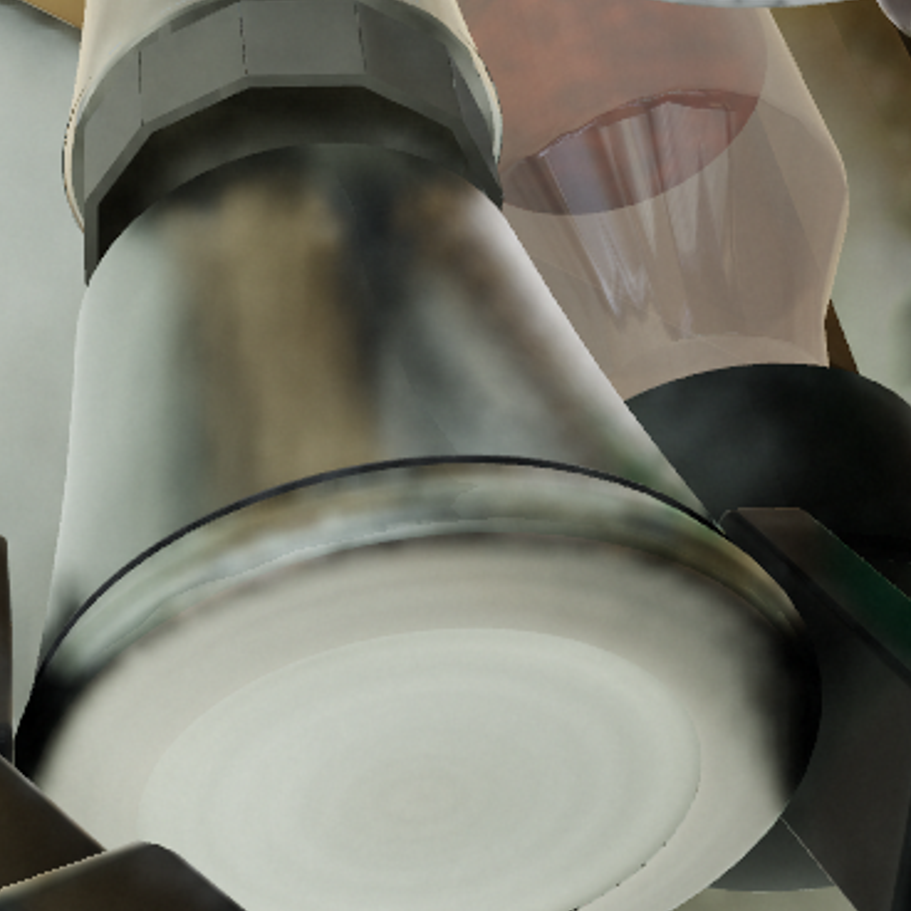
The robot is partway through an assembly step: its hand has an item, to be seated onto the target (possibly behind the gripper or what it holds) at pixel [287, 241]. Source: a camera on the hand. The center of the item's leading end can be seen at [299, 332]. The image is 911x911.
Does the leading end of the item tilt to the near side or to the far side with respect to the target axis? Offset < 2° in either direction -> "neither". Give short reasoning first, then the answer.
If it were straight, the item would be seen about 45° from end-on
It's seen about 41° from end-on
Its back end leans 45 - 41 = 4° to the near side, so its leading end points to the far side
=> Far side

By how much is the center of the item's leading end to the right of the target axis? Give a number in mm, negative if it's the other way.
0.2

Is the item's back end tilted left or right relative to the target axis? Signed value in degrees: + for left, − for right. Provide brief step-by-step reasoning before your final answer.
Leading end at [299, 332]
50 mm back along its center line: [388, 700]
If it were straight, that would be at [345, 734]
The difference has a component of 46.0 px right
At about 11.74 px/mm, that's 46.0 / 11.74 = 3.9 mm
Its back end leans asin(3.9 / 50) = 4° that way, so its leading end points left
=> -4

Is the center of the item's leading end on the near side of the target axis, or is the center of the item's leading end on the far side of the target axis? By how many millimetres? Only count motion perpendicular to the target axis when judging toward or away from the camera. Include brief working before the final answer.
Leading end at [299, 332], target at [287, 241]
Gap along the axis ≈ 5.5 mm
Pushed straight on, it lands at [295, 296]
Its miss has a component of 55.9 px to the far side
Scale that way ≈ 6.84 px/mm
Offset = 55.9 / 6.84 = 8.2 mm
=> Far side, 8.2 mm

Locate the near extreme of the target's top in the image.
[268, 72]

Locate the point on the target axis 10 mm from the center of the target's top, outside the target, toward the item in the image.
[295, 307]
